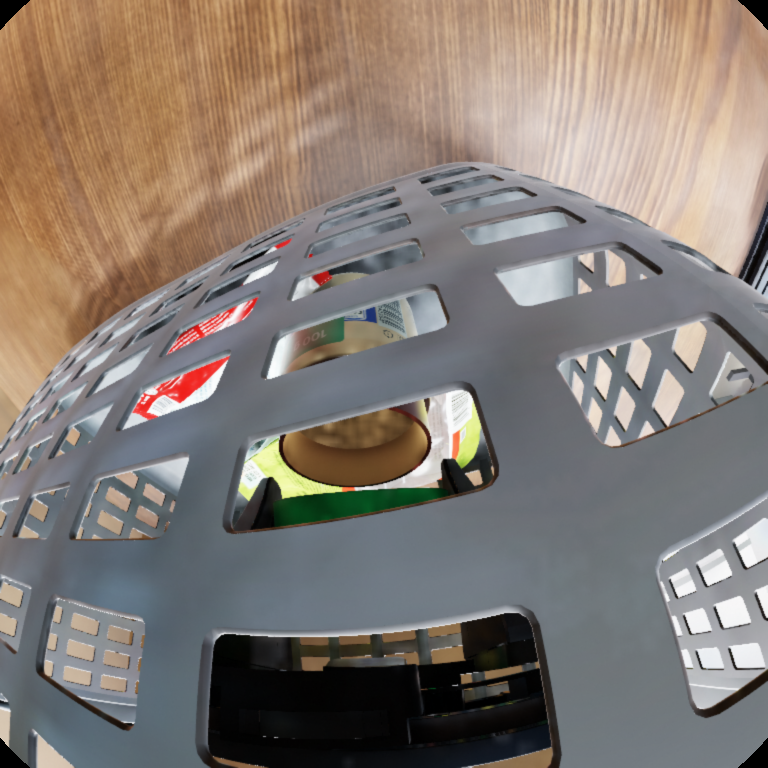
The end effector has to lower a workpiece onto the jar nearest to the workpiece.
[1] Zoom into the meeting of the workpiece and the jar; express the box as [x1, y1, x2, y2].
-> [270, 320, 530, 580]
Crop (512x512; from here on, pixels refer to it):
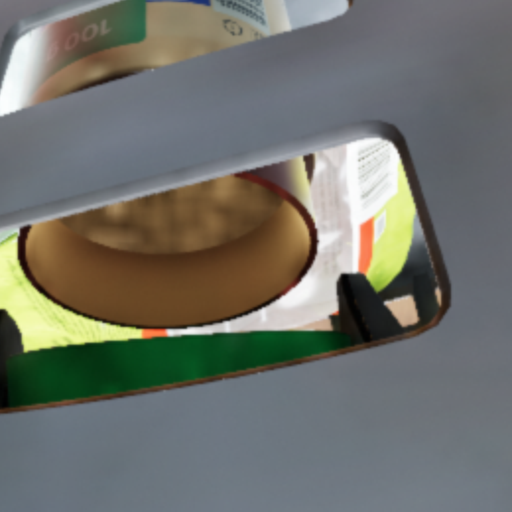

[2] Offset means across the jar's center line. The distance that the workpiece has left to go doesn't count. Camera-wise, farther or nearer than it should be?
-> Farther

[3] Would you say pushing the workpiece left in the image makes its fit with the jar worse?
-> No

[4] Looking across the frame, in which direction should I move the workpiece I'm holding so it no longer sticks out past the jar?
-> To the left.

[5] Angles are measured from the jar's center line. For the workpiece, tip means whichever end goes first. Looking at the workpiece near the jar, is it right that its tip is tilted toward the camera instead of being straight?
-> Yes

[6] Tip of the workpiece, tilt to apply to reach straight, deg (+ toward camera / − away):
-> -20°

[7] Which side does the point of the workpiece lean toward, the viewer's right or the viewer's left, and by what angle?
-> The viewer's left, 2°

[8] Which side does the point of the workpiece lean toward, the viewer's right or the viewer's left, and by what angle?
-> The viewer's left, 2°

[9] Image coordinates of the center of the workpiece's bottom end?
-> (178, 355)

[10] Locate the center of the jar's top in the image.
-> (168, 261)

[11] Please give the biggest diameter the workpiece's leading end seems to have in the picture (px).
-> 344 px

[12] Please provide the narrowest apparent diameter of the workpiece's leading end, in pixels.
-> 34 px

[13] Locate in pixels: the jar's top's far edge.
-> (171, 331)

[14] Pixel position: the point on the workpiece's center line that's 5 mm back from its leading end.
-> (180, 380)

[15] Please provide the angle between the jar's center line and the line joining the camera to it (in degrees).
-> 57 deg

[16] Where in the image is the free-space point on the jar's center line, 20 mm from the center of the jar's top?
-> (172, 353)

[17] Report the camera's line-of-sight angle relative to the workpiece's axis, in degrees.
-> 85 deg

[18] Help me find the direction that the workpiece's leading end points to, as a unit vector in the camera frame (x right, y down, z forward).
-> [-0.09, -0.91, 0.40]

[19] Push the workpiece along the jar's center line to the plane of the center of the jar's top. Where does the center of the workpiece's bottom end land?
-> (175, 284)
